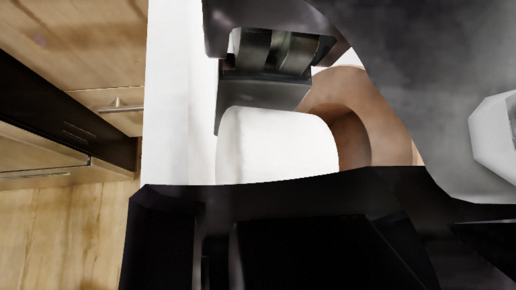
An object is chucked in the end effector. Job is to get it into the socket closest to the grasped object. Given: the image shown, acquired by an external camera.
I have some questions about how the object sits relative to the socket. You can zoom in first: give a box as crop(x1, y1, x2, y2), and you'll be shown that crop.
crop(140, 0, 430, 290)
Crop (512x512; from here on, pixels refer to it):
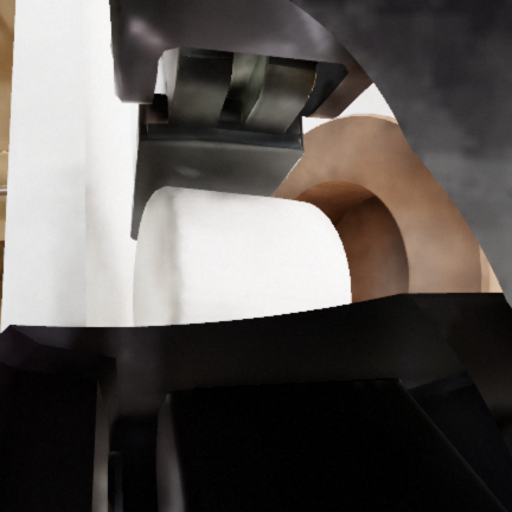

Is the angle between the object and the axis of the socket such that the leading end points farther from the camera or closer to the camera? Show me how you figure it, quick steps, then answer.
If it were straight, the object would be seen about 51° from end-on
It's seen about 61° from end-on
Its back end leans 61 - 51 = 10° farther from the camera, so its leading end points closer to the camera
Answer: Closer

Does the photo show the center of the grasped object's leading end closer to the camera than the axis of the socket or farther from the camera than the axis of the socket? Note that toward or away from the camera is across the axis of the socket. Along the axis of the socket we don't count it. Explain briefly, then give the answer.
Leading end at [291, 295], socket at [320, 278]
Gap along the axis ≈ 3.5 mm
Pushed straight in, it lands at [308, 296]
Its miss has a component of 12.4 px farther from the camera
Scale that way ≈ 4.15 px/mm
Offset = 12.4 / 4.15 = 3.0 mm
Answer: Farther

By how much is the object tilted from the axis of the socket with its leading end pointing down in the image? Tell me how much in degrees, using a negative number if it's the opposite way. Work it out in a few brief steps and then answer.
Leading end at [291, 295]
20 mm back along its center line: [173, 293]
If it were straight, that would be at [181, 293]
The difference has a component of 0.3 px down in the image
At about 6.87 px/mm, that's 0.3 / 6.87 = 0.0 mm
Its back end leans asin(0.0 / 20) = 0° that way
Answer: 0

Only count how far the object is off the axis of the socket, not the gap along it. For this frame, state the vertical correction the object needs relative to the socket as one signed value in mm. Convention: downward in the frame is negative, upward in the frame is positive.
+2.9 mm

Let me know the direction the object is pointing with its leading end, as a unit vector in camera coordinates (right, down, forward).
[0.95, 0.05, 0.32]

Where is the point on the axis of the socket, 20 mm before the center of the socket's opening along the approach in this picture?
[213, 274]

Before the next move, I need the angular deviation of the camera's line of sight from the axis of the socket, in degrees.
48°

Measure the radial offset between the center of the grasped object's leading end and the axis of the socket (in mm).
4.1 mm
